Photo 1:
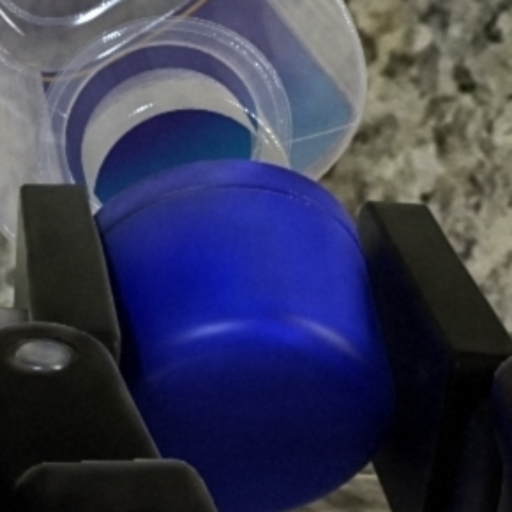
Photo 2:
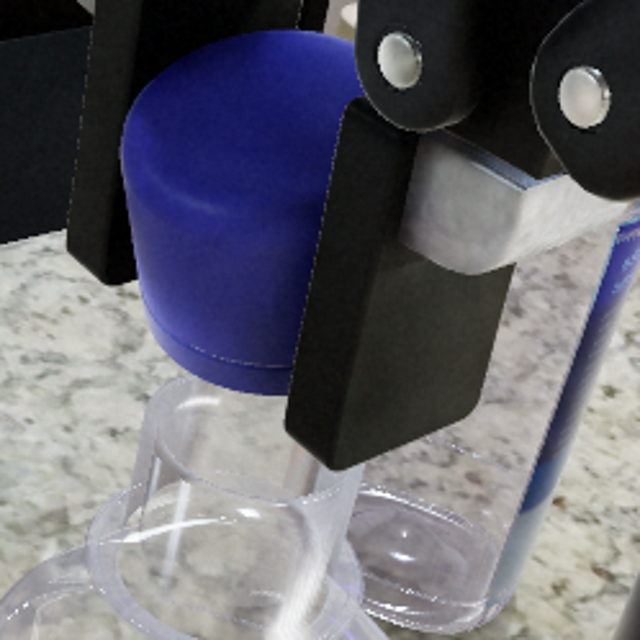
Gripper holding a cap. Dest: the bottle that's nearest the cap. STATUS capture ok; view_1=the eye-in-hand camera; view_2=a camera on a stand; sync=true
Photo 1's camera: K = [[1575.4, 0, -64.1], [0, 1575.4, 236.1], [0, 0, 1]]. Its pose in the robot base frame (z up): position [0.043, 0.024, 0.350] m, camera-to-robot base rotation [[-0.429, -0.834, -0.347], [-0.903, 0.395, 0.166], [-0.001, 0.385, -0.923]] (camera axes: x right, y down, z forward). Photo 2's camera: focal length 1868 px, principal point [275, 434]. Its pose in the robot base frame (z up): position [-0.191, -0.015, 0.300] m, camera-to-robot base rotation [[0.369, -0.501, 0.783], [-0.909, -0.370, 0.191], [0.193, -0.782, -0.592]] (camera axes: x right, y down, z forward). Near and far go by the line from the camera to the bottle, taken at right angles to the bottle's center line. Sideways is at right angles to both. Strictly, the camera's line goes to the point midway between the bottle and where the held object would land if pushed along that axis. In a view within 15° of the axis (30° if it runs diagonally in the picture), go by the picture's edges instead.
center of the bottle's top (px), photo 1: [185, 196]
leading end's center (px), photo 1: [212, 268]
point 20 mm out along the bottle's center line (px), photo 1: [212, 264]
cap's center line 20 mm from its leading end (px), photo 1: [236, 410]
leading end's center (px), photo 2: [288, 288]
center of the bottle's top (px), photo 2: [256, 434]
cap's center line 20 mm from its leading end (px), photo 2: [275, 142]
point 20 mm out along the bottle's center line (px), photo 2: [292, 284]
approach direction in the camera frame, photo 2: [-0.19, 0.78, 0.59]
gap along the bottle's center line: 20 mm
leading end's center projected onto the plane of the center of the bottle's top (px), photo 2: [253, 436]
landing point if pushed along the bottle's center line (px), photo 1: [185, 200]
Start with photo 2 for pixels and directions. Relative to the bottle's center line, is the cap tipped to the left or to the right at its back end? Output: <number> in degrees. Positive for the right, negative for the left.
-13
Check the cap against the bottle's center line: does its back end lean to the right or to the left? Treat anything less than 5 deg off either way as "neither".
left
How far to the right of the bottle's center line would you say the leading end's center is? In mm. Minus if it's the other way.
0
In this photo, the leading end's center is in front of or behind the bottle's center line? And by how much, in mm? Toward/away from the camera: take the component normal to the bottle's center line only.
0 mm
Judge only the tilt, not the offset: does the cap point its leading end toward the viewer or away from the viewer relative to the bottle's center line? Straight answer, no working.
away
